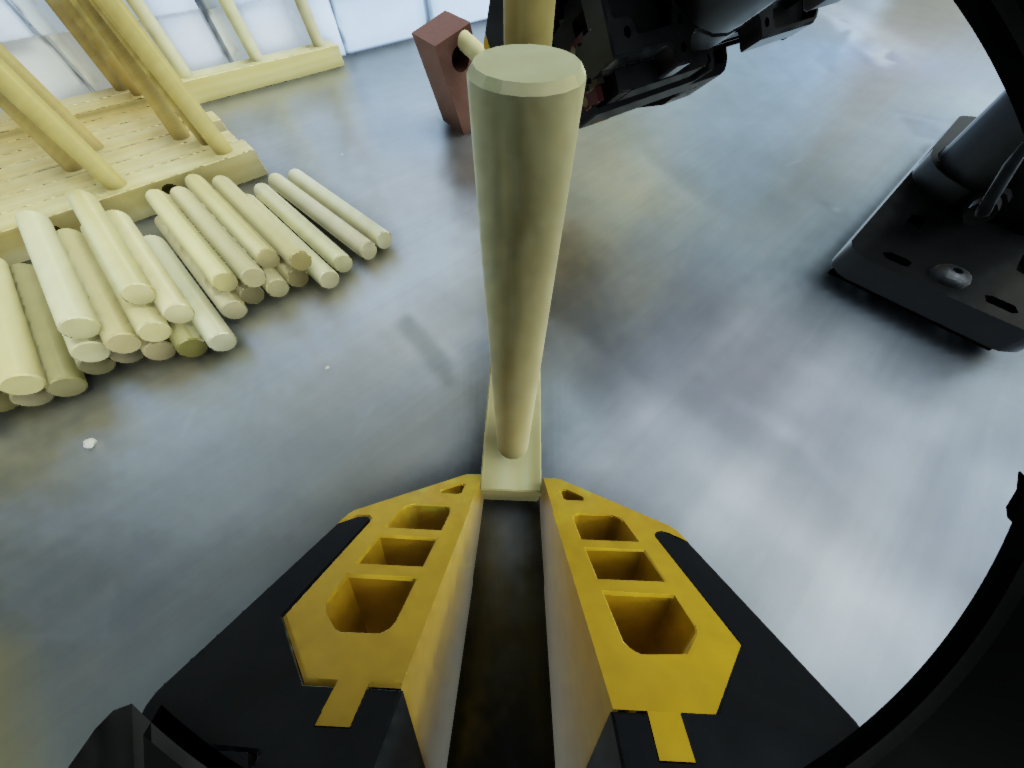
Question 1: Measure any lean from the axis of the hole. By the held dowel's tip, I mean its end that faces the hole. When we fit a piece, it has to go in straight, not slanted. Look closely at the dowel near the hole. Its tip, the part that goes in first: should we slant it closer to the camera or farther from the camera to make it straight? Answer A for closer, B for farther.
B

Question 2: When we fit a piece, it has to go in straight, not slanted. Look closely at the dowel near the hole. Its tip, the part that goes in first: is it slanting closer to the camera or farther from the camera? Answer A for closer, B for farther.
A

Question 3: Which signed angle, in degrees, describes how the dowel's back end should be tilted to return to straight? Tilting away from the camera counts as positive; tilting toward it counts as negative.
-5°

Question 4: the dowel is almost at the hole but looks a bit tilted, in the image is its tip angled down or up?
its tip is angled up.

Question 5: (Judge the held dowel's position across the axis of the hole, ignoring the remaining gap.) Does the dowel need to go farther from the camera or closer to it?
Farther from the camera, by 3 mm.

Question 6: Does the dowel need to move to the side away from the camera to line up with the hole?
Yes

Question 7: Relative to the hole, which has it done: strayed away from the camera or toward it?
toward

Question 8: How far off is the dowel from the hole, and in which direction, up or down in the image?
8 mm up

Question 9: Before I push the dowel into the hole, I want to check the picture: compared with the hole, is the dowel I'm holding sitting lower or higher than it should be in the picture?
higher
